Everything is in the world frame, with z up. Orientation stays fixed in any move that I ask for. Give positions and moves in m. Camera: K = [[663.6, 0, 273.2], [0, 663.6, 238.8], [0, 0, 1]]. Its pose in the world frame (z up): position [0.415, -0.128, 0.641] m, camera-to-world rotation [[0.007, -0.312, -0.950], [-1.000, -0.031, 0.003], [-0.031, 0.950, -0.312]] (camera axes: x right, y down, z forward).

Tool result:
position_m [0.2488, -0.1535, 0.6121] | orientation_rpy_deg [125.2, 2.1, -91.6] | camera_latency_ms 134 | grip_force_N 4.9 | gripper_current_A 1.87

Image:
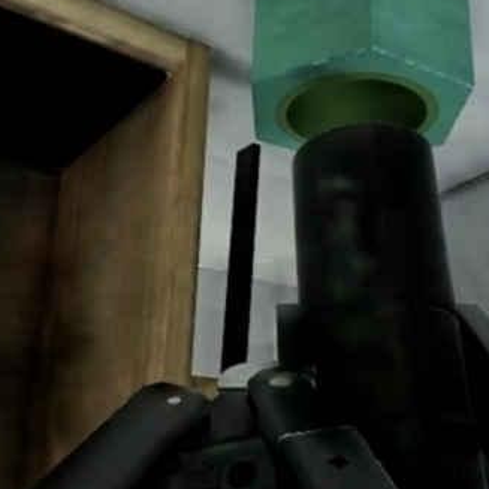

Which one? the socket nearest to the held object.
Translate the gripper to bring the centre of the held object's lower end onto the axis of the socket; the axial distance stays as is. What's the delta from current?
[-0.0106, 0.0001, 0.0000]
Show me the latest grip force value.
4.9 N
